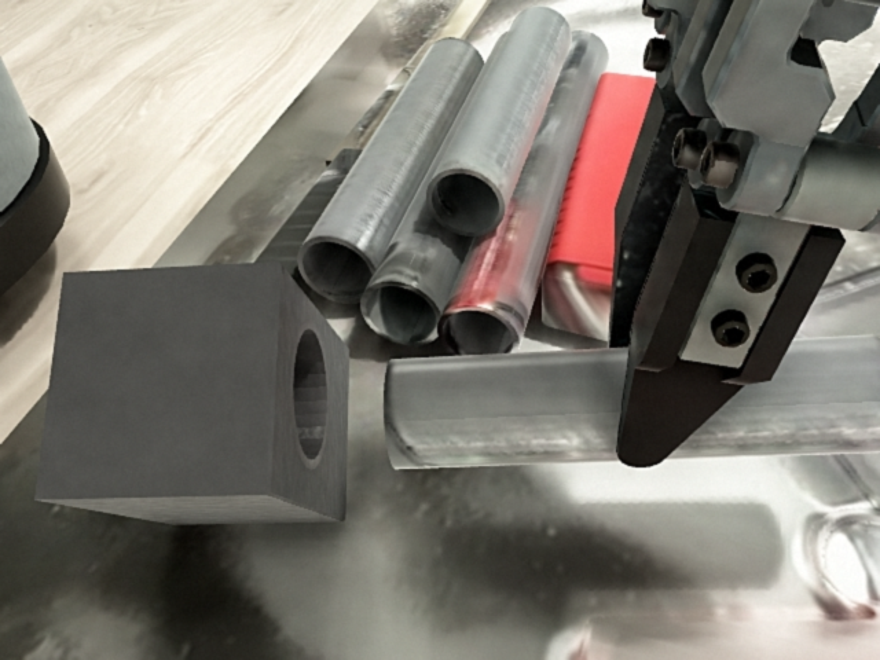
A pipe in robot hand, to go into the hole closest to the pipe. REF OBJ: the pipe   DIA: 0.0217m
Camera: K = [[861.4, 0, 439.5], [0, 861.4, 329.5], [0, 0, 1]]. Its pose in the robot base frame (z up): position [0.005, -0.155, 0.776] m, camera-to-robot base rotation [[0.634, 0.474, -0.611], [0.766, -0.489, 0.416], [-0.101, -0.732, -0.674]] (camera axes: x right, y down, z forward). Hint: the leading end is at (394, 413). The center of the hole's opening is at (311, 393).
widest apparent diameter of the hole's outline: 131 px
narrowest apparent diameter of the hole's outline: 33 px
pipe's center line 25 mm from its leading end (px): (519, 408)
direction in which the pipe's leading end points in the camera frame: [-0.99, 0.05, 0.13]
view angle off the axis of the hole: 75°
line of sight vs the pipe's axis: 79°
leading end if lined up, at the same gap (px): (390, 391)
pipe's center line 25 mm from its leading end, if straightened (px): (519, 409)
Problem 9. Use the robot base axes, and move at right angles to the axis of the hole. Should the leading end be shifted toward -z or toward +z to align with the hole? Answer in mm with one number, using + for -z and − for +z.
-6.2
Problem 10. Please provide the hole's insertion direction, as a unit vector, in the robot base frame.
[-0.68, -0.74, 0.00]
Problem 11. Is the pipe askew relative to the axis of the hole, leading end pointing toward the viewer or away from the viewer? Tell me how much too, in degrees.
away, 1°
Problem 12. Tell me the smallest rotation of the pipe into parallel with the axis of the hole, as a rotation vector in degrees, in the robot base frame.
[-1, 1, 0]
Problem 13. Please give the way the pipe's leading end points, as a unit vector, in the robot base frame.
[-0.68, -0.73, -0.03]
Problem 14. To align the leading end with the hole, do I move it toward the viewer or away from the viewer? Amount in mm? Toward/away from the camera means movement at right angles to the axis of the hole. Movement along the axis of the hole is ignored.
toward, 4.4 mm
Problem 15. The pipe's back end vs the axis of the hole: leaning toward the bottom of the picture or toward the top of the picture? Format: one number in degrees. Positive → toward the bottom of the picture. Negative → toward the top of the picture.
-1
